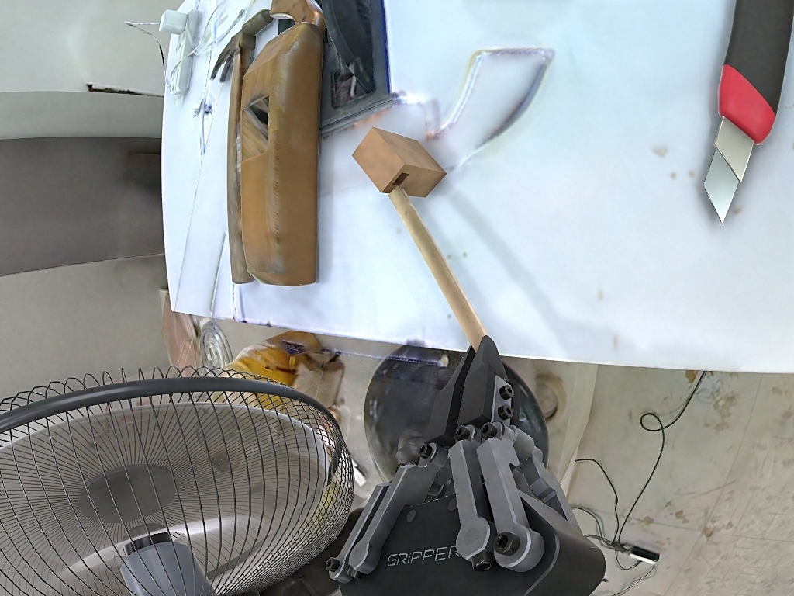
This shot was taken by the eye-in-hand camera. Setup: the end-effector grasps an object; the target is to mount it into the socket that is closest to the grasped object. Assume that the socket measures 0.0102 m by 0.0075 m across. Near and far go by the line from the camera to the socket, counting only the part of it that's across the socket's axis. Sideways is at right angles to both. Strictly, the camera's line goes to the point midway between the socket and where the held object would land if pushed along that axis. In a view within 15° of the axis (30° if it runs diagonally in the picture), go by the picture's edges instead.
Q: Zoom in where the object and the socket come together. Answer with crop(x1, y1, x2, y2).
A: crop(340, 150, 440, 250)
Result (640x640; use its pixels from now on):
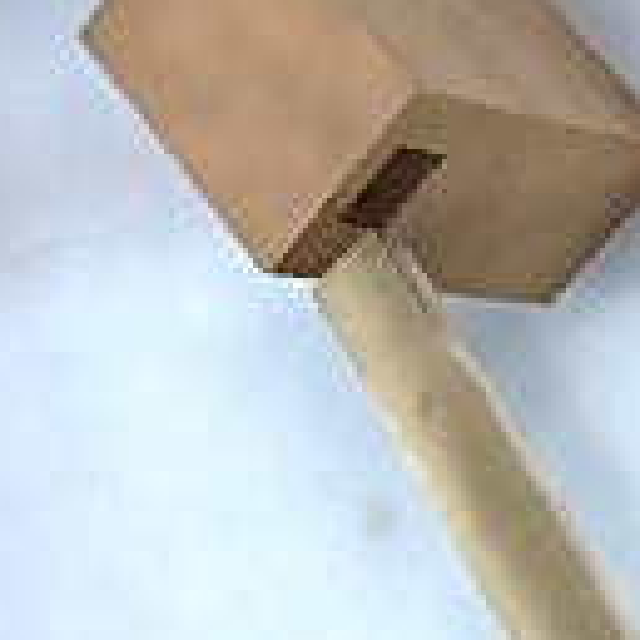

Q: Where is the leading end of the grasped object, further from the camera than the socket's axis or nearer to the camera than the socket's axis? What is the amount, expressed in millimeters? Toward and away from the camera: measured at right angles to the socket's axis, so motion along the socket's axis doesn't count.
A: further, 1 mm

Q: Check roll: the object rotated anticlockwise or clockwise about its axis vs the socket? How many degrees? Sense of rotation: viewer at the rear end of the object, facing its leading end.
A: clockwise, 8.2°

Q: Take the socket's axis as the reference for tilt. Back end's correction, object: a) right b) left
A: a

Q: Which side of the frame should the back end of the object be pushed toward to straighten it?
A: Right

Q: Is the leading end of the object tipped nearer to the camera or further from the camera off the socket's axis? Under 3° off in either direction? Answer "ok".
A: further

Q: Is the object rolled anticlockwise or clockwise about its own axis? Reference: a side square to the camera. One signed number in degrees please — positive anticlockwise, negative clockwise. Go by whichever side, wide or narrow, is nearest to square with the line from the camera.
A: +21.1

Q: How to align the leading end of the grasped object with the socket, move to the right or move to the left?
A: right

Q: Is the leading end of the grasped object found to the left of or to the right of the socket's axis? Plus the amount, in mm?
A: left, 7 mm

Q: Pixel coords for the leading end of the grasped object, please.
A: x=358, y=267

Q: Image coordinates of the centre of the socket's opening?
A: x=390, y=188

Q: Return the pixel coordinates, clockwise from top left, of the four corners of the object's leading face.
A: x=306, y=289, x=371, y=227, x=409, y=246, x=344, y=306

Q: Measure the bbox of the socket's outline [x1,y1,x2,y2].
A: [333, 144, 446, 231]

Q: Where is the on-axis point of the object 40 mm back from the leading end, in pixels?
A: x=552, y=598

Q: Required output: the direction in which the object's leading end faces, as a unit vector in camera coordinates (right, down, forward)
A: [-0.41, -0.83, 0.37]

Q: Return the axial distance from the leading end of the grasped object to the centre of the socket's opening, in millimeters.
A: 4 mm

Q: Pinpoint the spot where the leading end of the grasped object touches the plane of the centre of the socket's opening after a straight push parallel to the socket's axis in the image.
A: x=336, y=240

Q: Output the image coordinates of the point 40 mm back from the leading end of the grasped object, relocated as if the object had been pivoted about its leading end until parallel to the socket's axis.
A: x=608, y=589
